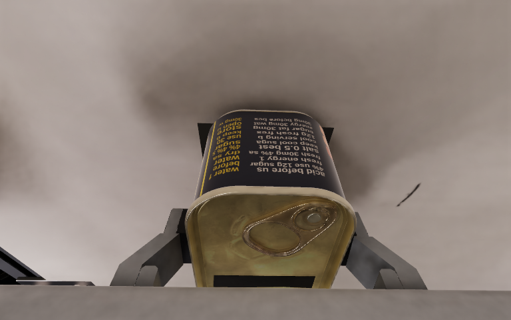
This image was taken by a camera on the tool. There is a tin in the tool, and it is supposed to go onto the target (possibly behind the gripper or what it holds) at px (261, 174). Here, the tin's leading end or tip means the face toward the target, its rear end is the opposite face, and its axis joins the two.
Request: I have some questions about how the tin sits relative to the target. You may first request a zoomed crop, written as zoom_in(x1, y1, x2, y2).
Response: zoom_in(130, 50, 380, 300)
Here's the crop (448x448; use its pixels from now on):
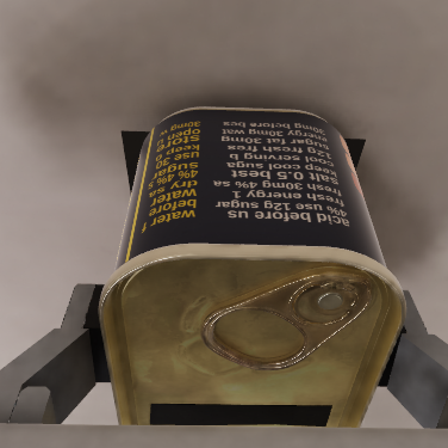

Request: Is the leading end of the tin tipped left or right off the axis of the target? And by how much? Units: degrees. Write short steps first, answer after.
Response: Leading end at x=237, y=243
50 mm back along its center line: x=242, y=408
If it were straight, that would be at x=239, y=421
The difference has a component of 2.2 px right
At about 4.44 px/mm, that's 2.2 / 4.44 = 0.5 mm
Its rear end leans asin(0.5 / 50) = 1° that way, so its leading end points left
Answer: left, 1°

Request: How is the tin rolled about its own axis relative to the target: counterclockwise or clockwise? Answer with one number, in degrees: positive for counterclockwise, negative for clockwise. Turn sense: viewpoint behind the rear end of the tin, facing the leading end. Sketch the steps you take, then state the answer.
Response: Across its leading end, its midline runs from x=151, y=241 to x=322, y=245
Matched to the target, that would run from x=151, y=241 to x=322, y=246
So it's rolled about 0°
Answer: 0

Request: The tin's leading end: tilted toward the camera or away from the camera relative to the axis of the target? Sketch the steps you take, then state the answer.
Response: If it were straight, the tin would be seen about 54° from end-on
It's seen about 46° from end-on
Its rear end leans 54 - 46 = 8° toward the camera, so its leading end points away from the camera
Answer: away

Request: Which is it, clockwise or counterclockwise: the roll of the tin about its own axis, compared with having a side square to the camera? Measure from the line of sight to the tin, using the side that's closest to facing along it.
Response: clockwise

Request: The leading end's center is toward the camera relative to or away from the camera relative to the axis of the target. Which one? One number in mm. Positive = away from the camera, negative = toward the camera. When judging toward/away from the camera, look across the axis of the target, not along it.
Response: 0.7

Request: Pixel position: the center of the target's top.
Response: x=236, y=222

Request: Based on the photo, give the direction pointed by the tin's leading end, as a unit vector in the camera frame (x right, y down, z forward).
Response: [0.00, -0.66, 0.75]

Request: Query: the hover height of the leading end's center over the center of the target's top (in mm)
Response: 7.0 mm

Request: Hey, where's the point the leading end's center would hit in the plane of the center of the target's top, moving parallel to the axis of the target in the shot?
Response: x=237, y=224
